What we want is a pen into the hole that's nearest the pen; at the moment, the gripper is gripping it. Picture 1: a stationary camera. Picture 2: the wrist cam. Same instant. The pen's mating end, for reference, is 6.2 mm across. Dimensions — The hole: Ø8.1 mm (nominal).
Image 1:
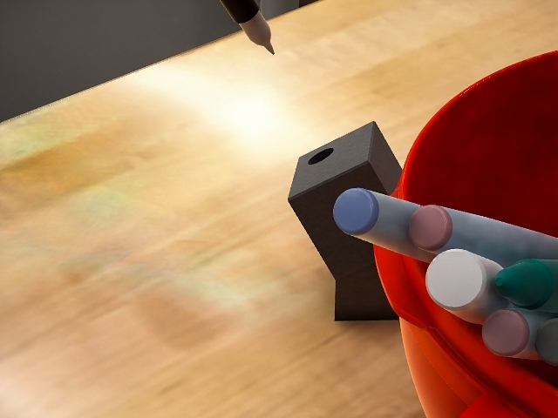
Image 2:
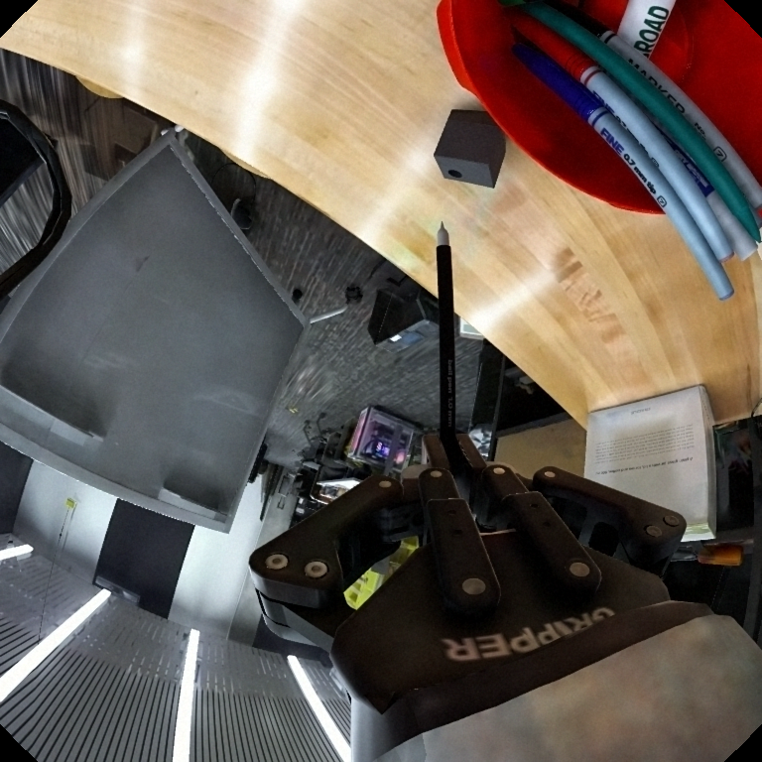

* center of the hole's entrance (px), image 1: (320, 156)
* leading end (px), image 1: (273, 53)
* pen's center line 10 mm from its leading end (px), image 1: (255, 26)
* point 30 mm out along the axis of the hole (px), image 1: (265, 62)
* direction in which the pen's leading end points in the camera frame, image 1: [0.46, 0.62, 0.64]
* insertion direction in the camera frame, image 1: [0.49, 0.82, 0.30]
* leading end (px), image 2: (441, 221)
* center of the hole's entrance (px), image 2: (455, 173)
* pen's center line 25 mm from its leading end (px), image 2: (444, 266)
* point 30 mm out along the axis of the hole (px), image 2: (438, 220)
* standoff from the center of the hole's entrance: 31.7 mm
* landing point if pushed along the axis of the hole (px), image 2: (460, 171)
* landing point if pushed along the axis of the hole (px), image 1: (332, 155)
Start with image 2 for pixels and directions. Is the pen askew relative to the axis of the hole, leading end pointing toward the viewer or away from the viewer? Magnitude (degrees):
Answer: away, 11 degrees
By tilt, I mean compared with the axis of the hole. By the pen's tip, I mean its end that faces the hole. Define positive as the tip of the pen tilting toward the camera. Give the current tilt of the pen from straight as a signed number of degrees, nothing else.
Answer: -11
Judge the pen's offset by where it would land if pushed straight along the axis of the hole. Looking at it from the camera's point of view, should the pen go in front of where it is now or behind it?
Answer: behind
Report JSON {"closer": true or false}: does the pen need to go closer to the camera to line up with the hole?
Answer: {"closer": false}
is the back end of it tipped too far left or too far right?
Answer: right
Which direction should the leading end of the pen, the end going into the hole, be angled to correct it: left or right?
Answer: right
